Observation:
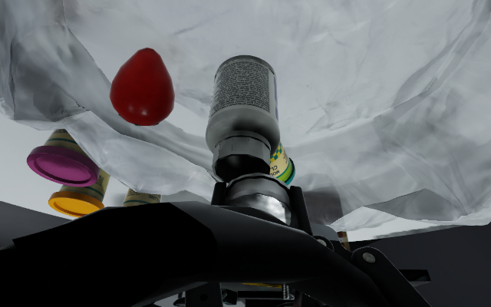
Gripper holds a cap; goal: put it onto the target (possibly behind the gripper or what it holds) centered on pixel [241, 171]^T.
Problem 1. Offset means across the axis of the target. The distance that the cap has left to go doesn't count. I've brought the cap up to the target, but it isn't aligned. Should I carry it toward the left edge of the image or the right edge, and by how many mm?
The left edge, 9.8 mm
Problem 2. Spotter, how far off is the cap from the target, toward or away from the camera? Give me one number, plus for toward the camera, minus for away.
-12.3 mm
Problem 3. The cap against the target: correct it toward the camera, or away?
toward the camera
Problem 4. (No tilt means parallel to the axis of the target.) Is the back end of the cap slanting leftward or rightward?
It slants leftward.
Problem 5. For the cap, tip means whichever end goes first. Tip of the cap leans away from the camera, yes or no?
Yes
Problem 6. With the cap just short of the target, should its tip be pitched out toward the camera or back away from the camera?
Out toward the camera
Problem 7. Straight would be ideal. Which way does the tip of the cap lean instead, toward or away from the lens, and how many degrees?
Away from the lens, 17°
